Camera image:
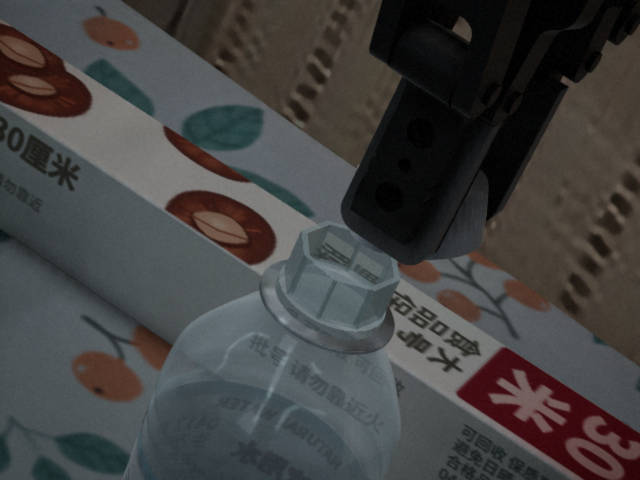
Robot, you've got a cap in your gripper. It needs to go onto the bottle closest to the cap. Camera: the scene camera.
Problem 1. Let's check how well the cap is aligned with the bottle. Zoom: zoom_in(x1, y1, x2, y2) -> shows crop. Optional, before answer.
zoom_in(180, 60, 510, 390)
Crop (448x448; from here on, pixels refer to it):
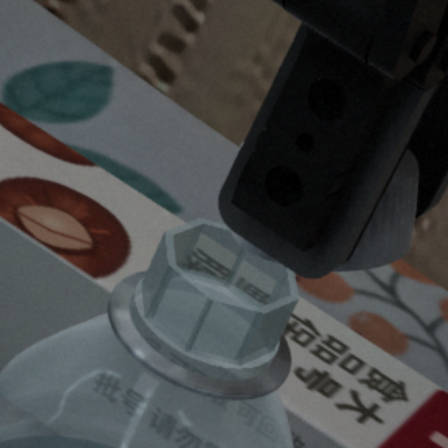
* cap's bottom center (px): (321, 236)
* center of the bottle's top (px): (231, 264)
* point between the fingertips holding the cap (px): (339, 183)
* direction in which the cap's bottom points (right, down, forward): [-0.06, 0.92, 0.38]
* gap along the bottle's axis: 10 mm
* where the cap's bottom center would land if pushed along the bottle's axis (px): (299, 281)

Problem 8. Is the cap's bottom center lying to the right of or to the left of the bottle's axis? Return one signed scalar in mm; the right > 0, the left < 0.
11

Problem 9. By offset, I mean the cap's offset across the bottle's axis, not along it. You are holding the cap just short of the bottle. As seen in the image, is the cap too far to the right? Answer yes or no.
Yes

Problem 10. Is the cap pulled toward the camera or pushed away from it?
pushed

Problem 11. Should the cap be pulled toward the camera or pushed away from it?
pulled

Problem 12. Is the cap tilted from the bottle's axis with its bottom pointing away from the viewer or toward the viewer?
toward

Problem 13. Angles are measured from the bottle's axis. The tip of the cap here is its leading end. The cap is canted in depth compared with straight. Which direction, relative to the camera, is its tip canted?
Toward the camera

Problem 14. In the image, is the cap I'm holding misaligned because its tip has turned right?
Yes

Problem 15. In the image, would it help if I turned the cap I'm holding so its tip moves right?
No
